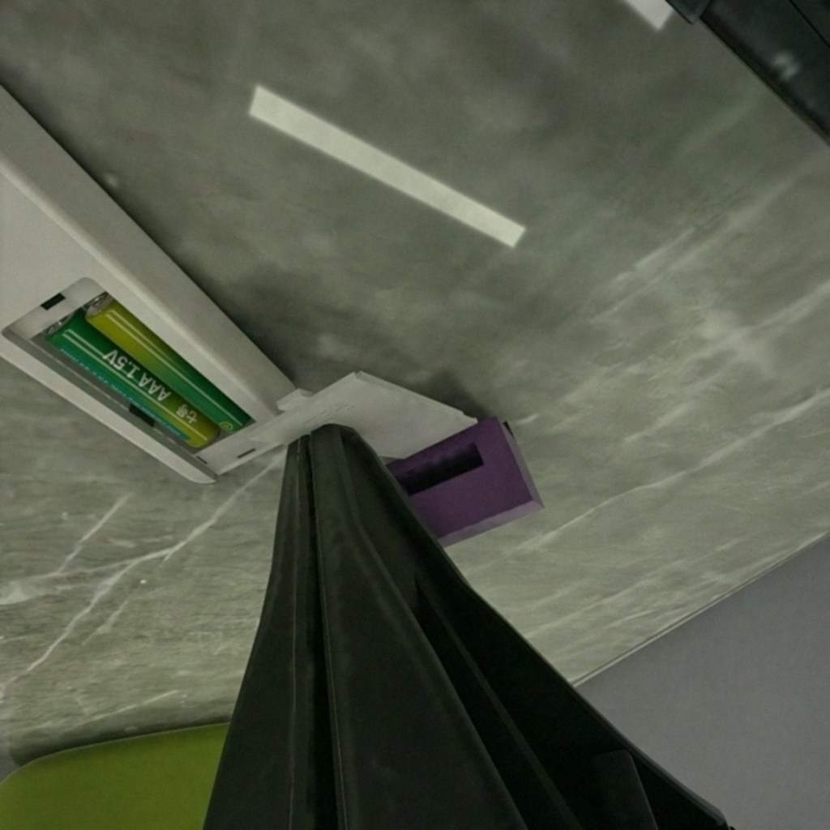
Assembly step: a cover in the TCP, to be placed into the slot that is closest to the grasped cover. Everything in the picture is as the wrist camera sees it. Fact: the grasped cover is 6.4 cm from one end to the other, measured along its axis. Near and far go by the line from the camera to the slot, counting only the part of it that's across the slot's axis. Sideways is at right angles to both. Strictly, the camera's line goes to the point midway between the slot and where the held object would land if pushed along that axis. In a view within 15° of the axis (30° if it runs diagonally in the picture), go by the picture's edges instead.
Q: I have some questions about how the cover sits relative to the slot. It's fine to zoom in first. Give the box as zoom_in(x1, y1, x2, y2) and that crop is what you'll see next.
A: zoom_in(230, 270, 550, 590)
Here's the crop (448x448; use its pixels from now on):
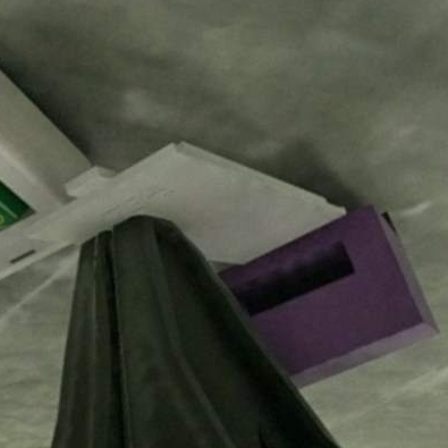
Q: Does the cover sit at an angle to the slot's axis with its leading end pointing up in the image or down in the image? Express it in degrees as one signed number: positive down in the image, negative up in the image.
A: -8
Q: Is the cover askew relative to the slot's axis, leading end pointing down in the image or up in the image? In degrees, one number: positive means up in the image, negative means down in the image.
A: 8
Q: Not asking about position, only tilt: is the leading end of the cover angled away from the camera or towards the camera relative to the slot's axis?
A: towards
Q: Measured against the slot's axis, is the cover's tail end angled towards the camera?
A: no
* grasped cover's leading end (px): (293, 236)
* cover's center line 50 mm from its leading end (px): (149, 202)
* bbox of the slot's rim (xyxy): [215, 240, 355, 327]
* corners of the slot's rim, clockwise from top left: (215, 295), (342, 240), (355, 272), (226, 327)
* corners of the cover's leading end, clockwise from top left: (243, 256), (343, 207), (347, 215), (246, 264)
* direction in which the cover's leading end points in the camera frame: [0.43, 0.13, 0.89]
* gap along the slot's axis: 1.7 mm
